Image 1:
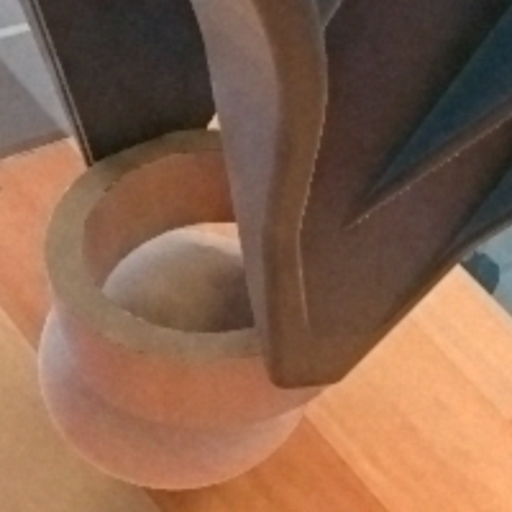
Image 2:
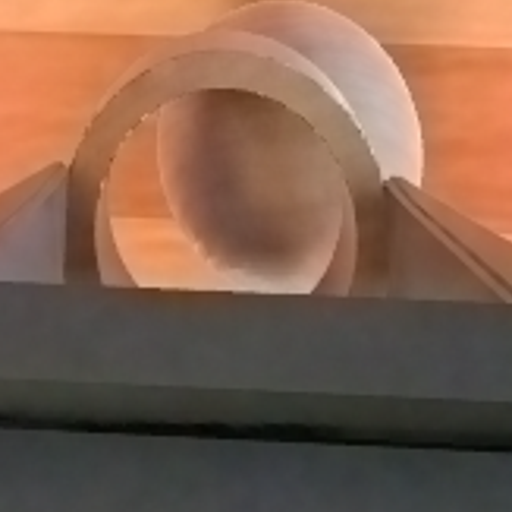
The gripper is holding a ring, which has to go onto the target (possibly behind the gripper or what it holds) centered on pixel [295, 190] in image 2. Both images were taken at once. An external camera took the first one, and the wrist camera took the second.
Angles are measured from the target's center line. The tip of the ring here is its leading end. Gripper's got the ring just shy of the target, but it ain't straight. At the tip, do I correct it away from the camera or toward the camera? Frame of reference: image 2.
Toward
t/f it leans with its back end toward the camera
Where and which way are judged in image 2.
true
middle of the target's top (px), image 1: (184, 276)
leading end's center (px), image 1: (220, 306)
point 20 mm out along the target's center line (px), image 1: (185, 180)
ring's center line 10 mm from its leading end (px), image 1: (217, 261)
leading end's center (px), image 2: (224, 194)
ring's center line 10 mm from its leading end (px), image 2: (225, 218)
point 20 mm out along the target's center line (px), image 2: (304, 253)
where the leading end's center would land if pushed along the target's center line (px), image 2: (224, 185)
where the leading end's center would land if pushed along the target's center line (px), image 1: (220, 320)
